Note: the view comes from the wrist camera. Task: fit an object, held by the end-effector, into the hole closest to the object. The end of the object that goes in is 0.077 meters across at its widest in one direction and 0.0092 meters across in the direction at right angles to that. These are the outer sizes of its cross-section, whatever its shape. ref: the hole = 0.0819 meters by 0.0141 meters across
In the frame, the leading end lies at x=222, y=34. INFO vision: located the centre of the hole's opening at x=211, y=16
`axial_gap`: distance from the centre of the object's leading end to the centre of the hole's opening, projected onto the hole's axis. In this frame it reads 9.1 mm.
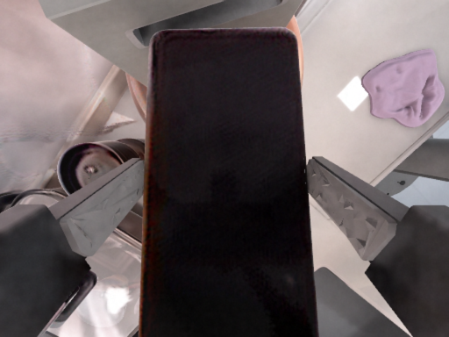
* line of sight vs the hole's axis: 58 deg
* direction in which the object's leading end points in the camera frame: [-0.02, -0.99, 0.10]
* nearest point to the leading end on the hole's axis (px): x=216, y=35
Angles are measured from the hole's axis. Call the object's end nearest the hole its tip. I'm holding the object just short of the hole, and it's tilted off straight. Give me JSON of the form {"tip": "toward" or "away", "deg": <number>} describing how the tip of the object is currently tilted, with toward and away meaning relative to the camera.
{"tip": "away", "deg": 21}
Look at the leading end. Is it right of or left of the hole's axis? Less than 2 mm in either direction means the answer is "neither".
right
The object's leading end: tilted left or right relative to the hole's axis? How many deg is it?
right, 12 deg
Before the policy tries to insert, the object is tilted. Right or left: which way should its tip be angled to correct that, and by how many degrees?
Left, 12 degrees
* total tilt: 24 deg
